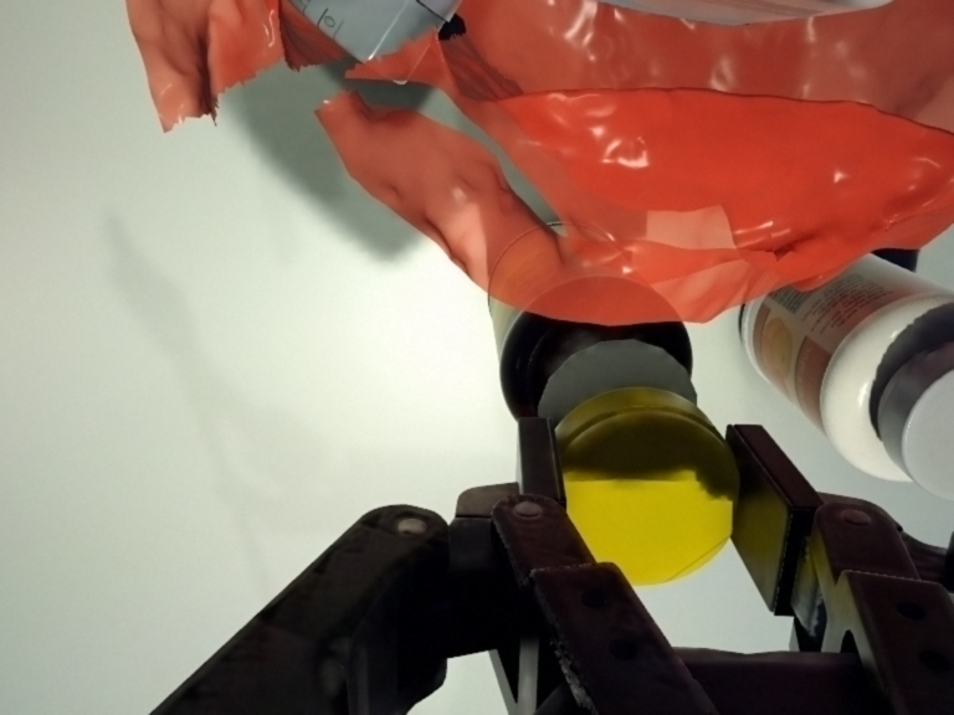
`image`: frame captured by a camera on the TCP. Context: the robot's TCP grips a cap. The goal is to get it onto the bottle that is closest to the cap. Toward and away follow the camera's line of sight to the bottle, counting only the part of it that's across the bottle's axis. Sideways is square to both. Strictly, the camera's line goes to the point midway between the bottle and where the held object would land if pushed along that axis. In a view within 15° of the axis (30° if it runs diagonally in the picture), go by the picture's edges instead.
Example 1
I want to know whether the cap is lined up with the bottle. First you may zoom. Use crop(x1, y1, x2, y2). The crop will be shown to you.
crop(440, 250, 790, 600)
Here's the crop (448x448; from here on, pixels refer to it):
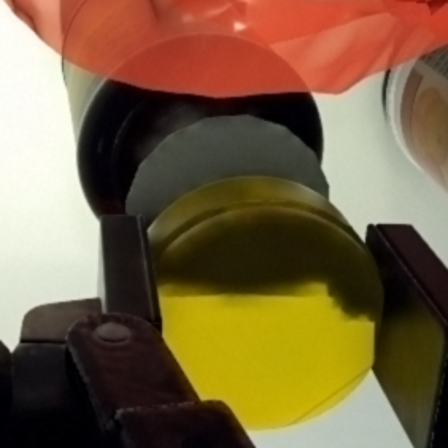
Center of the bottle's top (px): [227, 212]
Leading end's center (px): [246, 282]
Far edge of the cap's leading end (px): [288, 372]
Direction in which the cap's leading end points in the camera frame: [0.02, -0.35, 0.94]
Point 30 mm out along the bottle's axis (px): [268, 297]
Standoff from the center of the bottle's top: 8.1 mm
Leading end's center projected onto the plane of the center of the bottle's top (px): [236, 261]
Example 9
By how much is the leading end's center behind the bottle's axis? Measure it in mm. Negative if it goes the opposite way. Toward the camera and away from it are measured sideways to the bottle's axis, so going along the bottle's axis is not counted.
+9.5
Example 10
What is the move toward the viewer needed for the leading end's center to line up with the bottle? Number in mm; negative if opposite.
+9.5
